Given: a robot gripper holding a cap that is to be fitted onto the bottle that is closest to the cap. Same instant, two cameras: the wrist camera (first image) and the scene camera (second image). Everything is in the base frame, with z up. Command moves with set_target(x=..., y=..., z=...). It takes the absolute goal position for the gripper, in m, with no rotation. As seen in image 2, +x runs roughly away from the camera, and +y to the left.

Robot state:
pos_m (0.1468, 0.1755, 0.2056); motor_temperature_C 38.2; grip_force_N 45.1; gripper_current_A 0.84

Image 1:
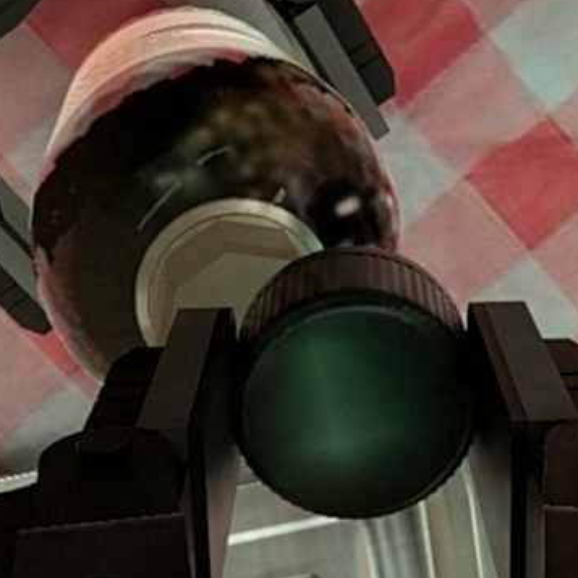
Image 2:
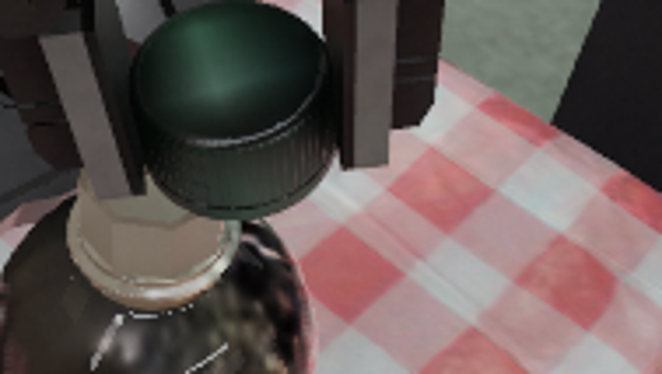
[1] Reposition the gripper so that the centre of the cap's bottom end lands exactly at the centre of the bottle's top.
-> set_target(x=0.1466, y=0.1884, z=0.1973)

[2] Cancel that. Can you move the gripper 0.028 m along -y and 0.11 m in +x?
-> set_target(x=0.2568, y=0.1475, z=0.2056)
